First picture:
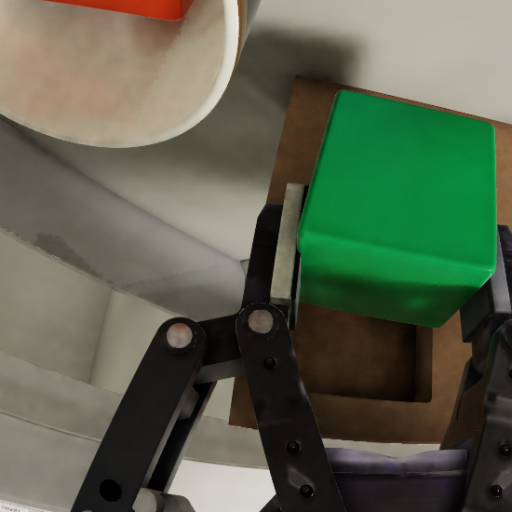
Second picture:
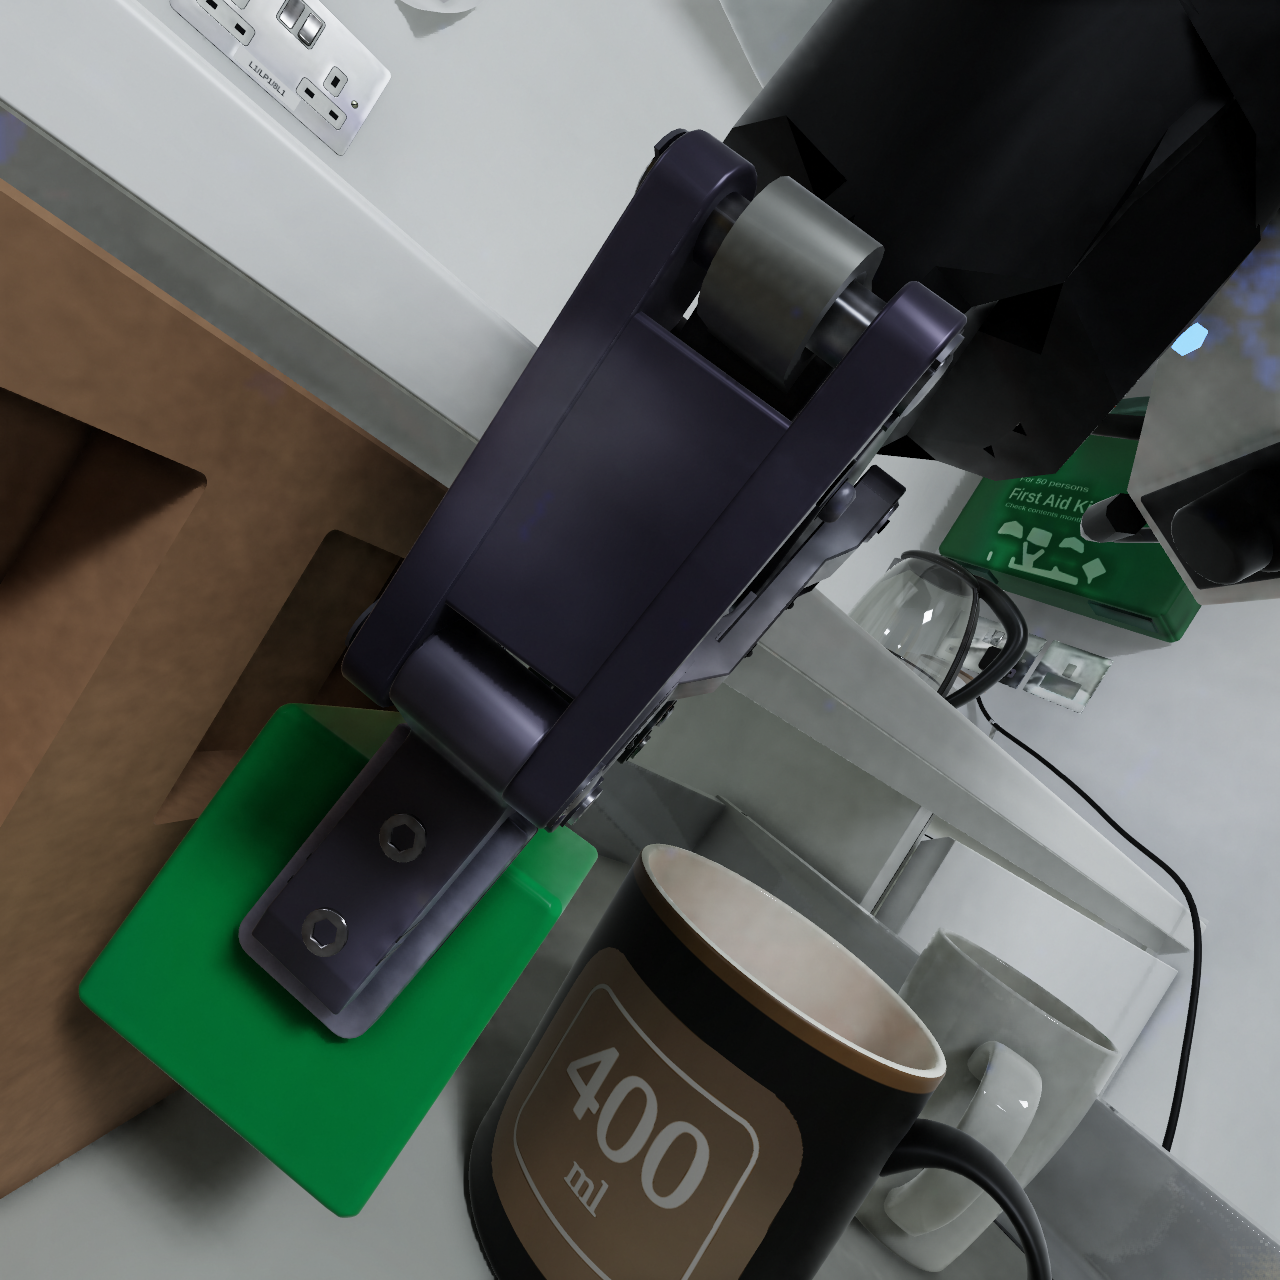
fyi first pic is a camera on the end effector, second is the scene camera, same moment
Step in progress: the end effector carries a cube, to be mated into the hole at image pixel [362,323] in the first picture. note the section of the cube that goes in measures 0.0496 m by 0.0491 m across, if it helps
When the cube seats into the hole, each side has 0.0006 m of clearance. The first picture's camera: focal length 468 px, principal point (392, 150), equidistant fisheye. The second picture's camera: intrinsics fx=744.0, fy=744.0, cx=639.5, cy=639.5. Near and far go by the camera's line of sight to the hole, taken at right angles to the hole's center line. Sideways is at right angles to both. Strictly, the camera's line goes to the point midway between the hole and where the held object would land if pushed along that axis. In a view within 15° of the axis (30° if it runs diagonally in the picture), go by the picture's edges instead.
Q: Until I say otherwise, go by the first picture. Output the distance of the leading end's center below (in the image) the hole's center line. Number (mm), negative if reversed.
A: -25.4

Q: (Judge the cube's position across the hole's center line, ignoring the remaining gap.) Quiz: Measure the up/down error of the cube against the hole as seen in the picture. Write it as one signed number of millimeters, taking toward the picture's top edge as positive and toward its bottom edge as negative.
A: +25.4 mm

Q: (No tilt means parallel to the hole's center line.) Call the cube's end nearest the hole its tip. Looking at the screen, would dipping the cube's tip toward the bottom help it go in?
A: No

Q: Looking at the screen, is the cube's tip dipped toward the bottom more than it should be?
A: Yes

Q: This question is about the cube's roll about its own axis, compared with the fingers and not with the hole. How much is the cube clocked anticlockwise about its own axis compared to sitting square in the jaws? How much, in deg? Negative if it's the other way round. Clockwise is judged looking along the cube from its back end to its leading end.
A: -7

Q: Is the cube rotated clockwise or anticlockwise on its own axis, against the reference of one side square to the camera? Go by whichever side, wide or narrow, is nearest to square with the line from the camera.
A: anticlockwise

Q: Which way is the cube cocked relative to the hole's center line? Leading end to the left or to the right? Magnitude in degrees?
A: right, 6°

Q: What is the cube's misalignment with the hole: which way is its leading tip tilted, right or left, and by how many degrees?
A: Right, 6 degrees

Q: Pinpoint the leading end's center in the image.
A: (379, 251)

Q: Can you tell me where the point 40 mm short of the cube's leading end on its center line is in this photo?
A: (402, 190)

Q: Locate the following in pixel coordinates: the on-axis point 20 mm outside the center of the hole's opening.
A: (376, 308)

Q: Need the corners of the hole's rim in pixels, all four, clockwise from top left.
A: (297, 242), (433, 264), (431, 403), (277, 388)

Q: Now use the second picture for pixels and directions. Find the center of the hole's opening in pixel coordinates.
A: (339, 685)

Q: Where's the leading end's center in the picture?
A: (269, 823)

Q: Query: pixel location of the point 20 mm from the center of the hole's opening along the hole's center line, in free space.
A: (426, 746)

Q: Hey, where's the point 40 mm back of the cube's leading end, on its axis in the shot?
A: (454, 964)

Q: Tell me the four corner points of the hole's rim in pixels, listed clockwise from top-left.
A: (331, 527), (472, 587), (346, 792), (147, 826)

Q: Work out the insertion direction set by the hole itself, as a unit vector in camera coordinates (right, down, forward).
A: [-0.83, -0.52, 0.21]

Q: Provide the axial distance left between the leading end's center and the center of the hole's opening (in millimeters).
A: 4.2 mm

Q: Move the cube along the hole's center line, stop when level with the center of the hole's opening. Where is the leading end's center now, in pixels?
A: (251, 809)

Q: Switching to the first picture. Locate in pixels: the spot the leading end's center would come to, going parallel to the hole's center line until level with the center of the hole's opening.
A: (376, 255)

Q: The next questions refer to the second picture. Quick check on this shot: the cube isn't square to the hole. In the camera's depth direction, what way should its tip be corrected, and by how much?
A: Away from the camera, 6°

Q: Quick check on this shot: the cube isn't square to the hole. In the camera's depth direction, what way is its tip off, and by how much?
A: Toward the camera, 6°
